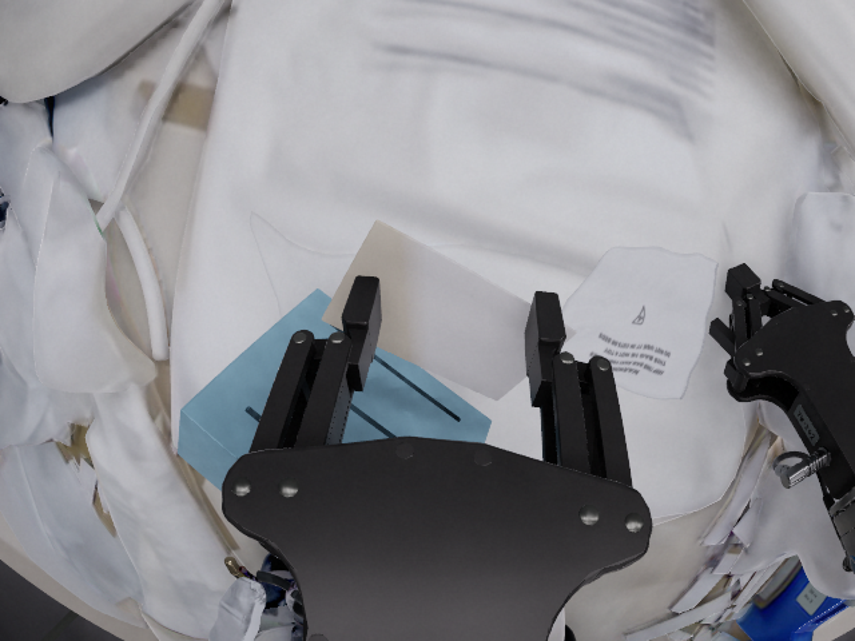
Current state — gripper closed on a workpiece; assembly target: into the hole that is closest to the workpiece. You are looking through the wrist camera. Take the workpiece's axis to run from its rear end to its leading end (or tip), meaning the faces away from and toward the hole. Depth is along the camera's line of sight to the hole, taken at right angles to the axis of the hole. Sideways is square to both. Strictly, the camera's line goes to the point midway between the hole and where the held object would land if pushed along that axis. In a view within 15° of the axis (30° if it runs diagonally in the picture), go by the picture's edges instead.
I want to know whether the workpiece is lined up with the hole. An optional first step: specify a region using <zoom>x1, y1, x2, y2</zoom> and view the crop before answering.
<zoom>230, 180, 580, 530</zoom>
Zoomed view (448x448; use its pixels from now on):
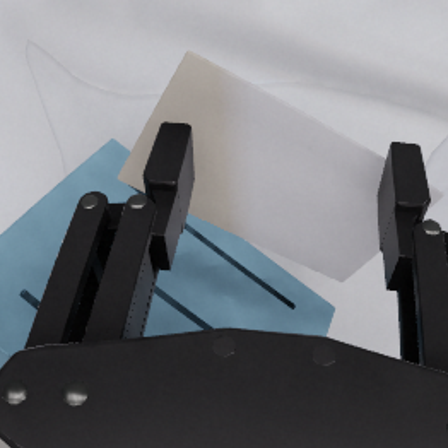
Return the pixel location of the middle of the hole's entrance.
[173, 303]
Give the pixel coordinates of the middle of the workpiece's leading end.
[236, 234]
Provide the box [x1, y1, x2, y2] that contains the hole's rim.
[80, 230, 267, 370]
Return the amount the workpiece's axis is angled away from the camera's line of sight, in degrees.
47 deg
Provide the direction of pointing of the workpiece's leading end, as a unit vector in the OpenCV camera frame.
[-0.50, 0.61, 0.61]
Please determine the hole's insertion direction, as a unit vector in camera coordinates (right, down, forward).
[-0.51, 0.61, 0.61]
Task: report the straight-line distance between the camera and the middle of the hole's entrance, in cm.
17.2 cm
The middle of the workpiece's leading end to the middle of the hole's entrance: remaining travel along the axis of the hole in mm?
34.4 mm
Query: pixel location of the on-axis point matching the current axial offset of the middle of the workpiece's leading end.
[224, 246]
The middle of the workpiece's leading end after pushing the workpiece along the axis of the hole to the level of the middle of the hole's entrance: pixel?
[185, 291]
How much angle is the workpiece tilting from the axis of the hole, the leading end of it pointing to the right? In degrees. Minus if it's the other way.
0
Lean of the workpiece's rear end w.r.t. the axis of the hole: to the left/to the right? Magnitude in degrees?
0 deg
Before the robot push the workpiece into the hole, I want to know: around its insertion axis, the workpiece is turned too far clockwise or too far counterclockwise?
Too far counterclockwise
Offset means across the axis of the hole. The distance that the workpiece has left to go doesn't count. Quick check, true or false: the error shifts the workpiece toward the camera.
False
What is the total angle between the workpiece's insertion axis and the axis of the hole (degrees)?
1 deg
